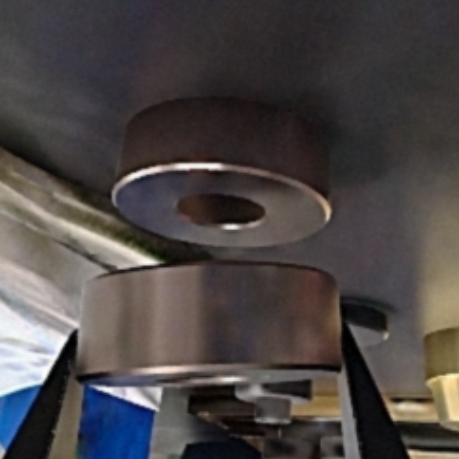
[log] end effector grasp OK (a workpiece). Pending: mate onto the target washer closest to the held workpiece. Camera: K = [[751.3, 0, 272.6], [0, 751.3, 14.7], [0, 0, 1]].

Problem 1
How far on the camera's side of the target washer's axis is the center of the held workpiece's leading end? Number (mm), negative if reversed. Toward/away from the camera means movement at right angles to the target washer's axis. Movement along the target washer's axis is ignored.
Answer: 11.0

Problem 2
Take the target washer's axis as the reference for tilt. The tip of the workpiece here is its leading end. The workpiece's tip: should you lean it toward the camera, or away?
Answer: away

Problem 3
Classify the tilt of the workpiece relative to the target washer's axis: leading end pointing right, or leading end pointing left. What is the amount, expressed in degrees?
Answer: left, 6°
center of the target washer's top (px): (220, 212)
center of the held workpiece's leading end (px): (211, 284)
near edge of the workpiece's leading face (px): (215, 259)
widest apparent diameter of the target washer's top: 221 px
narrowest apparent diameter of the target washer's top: 79 px
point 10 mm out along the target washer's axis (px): (215, 267)
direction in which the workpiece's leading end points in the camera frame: [-0.04, -0.88, 0.48]
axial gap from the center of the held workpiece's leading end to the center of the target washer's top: 15.8 mm
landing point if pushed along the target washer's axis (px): (221, 189)
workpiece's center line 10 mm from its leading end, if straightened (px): (204, 352)
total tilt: 9°
